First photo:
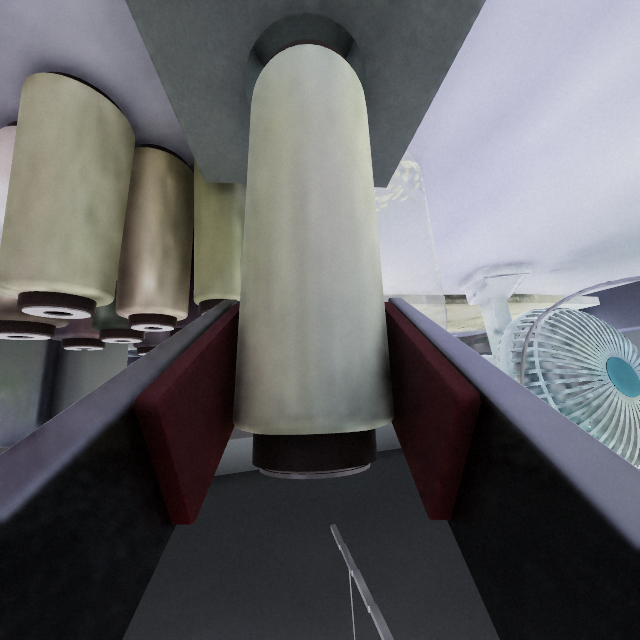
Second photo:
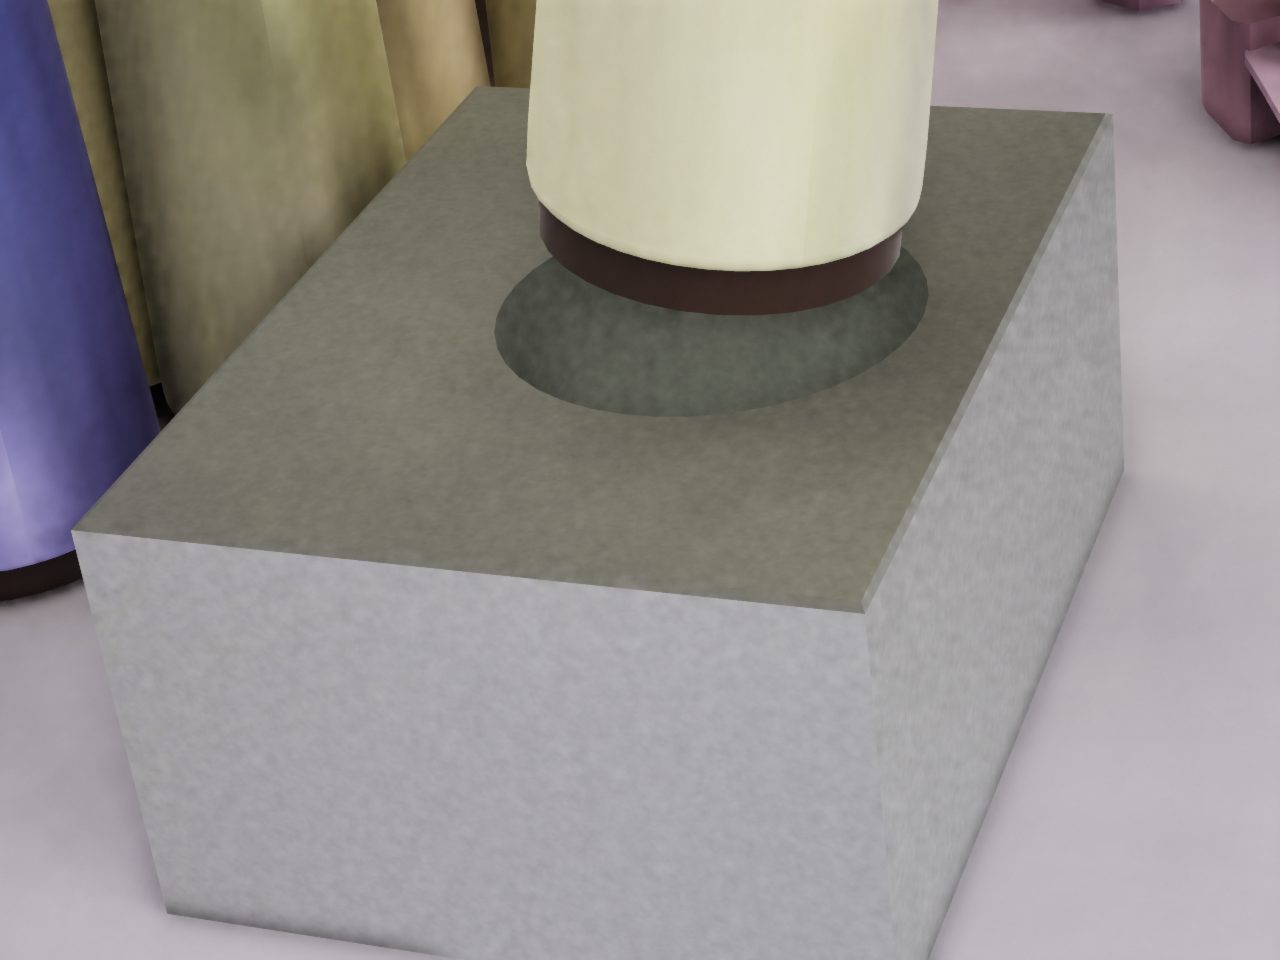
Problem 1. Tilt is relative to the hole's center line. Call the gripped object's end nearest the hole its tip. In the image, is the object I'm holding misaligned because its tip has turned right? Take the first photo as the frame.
Yes

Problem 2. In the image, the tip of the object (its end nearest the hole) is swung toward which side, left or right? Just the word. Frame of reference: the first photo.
right

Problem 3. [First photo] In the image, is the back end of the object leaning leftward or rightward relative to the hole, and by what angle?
Leftward, 2°

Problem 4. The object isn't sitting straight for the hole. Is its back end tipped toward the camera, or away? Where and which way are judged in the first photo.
Toward

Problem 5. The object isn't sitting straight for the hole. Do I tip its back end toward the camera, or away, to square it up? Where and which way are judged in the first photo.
Away

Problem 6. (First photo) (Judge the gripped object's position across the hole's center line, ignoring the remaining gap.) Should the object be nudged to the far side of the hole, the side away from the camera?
Yes
